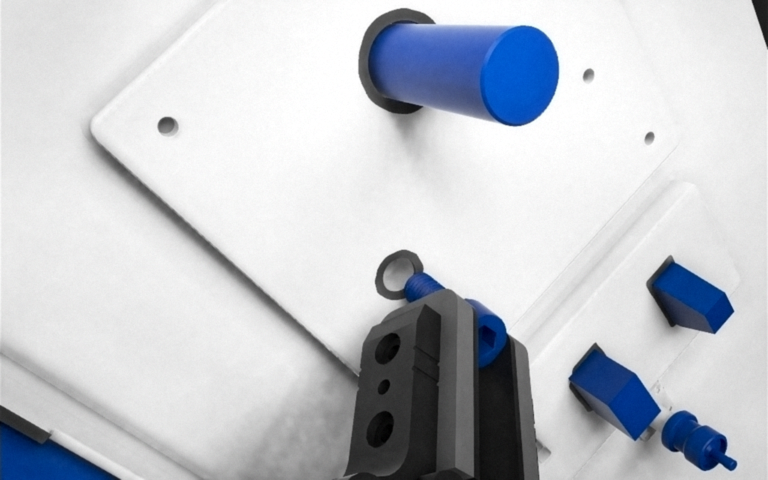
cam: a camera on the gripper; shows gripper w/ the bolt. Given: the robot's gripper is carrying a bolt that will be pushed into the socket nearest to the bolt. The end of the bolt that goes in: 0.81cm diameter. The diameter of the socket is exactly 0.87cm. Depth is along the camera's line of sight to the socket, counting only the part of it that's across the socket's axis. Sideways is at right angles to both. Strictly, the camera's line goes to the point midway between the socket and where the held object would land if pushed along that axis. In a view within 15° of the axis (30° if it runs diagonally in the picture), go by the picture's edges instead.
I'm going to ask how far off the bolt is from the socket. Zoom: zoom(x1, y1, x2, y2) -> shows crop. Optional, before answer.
zoom(370, 240, 470, 340)
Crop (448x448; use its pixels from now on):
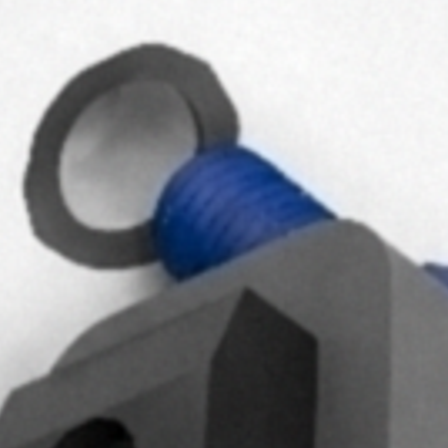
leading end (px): [216, 215]
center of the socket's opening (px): [132, 159]
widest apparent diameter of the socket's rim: 166 px
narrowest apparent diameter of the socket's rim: 135 px
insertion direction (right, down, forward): [-0.45, -0.29, 0.85]
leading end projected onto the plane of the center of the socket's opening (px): [206, 208]
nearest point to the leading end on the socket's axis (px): [142, 166]
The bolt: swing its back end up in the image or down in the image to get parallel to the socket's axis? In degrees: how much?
up, 3.1°
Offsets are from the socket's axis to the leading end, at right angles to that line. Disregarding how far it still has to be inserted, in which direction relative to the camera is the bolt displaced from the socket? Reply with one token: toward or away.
away
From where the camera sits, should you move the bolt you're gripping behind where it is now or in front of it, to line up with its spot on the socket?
In front
